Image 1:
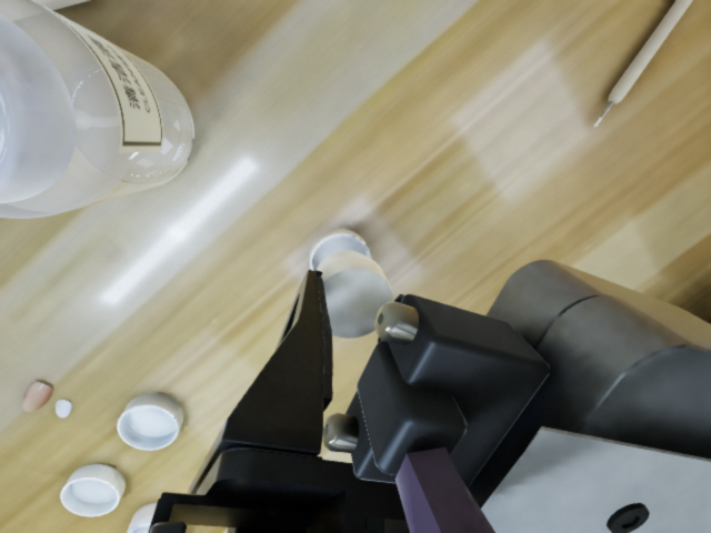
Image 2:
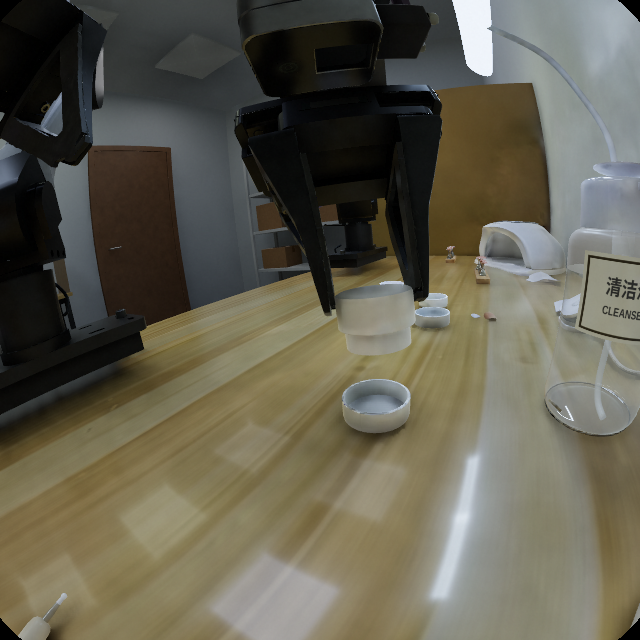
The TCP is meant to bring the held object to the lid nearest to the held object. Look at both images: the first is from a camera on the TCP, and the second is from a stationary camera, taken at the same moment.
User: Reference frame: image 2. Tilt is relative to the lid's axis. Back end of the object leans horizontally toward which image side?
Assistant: Left

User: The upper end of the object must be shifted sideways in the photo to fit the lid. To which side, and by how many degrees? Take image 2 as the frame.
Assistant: Right, 3°

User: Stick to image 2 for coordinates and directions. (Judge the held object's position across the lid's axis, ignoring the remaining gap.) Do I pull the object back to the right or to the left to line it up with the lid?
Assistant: left

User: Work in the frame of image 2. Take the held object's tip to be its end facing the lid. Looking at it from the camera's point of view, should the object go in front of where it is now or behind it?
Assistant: behind

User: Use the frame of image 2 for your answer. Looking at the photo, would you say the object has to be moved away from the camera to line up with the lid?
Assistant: Yes

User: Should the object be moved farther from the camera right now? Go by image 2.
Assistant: Yes

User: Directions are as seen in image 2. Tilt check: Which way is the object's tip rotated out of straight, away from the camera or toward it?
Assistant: The tip is rotated 3° toward the camera.

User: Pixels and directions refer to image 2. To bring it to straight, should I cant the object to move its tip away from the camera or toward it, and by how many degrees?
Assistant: Tip away from the camera, 3°

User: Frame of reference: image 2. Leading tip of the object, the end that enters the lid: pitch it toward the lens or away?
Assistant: Away
